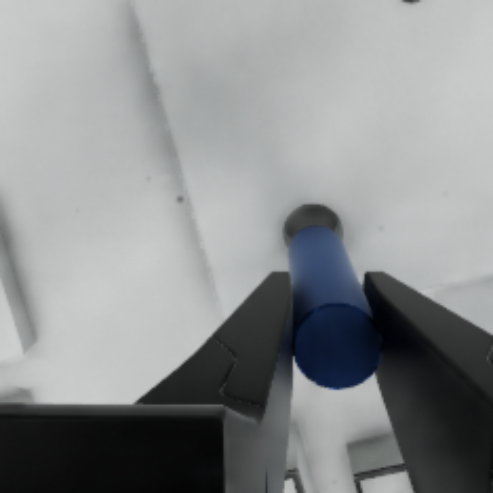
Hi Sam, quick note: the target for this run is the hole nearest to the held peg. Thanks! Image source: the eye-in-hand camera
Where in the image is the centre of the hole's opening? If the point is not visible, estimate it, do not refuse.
[313, 233]

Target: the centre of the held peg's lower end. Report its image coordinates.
[316, 252]

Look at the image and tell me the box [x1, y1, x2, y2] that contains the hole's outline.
[283, 203, 343, 262]

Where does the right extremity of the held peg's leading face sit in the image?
[344, 247]

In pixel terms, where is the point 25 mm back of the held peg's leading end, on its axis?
[324, 289]

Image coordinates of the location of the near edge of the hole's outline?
[306, 204]

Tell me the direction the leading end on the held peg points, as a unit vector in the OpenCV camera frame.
[0.05, -0.06, 1.00]

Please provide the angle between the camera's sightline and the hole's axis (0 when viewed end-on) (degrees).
17

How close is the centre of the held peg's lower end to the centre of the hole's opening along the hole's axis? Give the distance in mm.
2.5 mm

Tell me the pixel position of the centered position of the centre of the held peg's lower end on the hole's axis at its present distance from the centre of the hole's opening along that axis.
[313, 235]

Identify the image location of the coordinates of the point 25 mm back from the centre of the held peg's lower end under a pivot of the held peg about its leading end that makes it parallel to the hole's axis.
[324, 290]

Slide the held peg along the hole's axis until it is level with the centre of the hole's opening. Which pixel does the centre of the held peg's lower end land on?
[315, 249]

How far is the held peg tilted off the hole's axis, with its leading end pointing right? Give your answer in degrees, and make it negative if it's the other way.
0

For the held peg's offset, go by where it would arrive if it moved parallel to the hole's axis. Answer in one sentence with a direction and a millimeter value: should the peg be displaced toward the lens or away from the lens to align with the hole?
It should be displaced 4.9 mm toward the lens.

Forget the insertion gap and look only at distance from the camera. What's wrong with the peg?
Too far from the camera.
